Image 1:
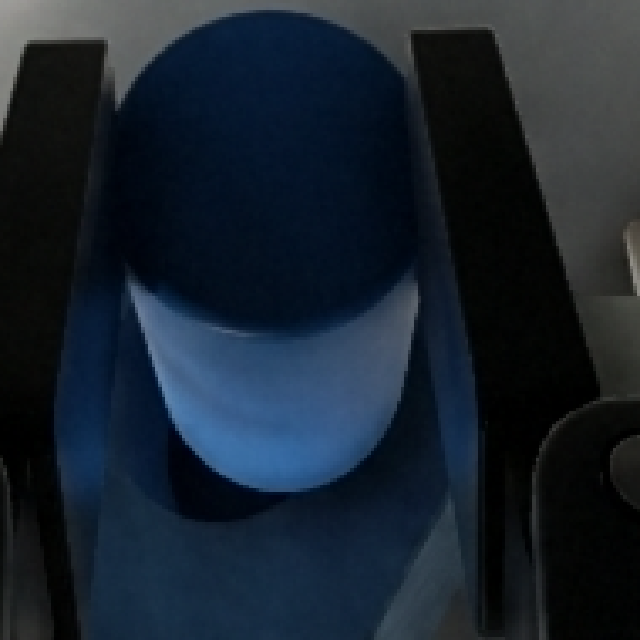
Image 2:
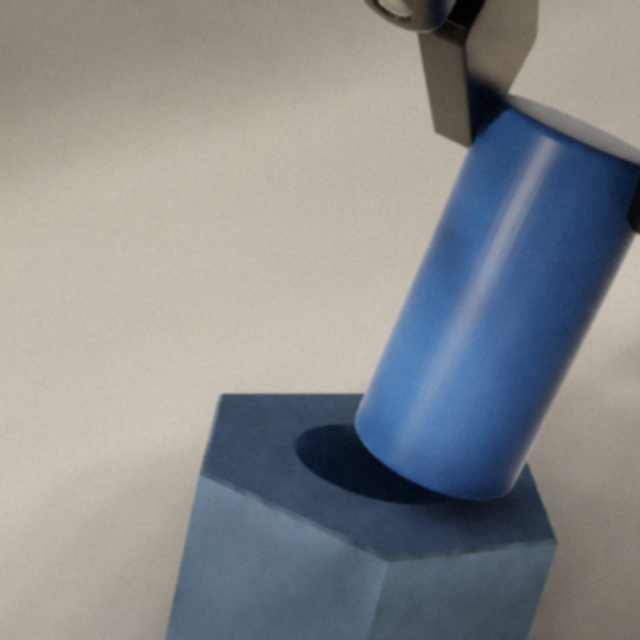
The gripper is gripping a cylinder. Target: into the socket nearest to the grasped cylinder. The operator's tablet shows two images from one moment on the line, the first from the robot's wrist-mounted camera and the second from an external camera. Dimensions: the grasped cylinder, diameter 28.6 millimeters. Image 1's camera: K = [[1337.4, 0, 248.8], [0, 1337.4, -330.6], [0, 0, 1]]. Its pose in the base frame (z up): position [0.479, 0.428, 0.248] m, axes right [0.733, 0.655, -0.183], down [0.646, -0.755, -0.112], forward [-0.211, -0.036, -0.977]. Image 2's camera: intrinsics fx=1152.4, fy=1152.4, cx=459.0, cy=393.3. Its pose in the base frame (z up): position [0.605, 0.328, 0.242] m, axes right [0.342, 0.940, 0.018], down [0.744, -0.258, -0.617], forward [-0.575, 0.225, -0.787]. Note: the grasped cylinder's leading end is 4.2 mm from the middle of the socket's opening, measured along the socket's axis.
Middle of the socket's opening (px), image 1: (221, 378)
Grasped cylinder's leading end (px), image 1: (281, 353)
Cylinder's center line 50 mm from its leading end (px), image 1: (271, 191)
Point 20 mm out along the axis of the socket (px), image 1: (185, 329)
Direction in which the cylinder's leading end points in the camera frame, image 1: [0.04, 0.67, 0.74]
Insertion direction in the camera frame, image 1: [0.18, 0.66, 0.73]
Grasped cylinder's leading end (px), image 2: (433, 453)
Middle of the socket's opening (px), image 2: (380, 462)
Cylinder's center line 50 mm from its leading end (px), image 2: (559, 176)
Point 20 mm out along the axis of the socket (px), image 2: (409, 352)
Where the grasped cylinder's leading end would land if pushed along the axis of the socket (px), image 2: (426, 476)
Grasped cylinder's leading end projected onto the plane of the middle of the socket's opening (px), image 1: (287, 363)
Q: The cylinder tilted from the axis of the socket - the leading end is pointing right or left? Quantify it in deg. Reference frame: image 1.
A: Left, 8°
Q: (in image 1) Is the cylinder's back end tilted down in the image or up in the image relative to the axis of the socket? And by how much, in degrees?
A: 0°
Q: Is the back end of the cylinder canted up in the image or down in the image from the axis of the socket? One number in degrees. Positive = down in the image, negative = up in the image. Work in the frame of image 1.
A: 0
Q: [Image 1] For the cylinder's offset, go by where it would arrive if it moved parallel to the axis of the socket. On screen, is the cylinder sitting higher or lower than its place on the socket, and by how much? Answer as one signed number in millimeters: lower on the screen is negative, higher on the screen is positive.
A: +1.3 mm
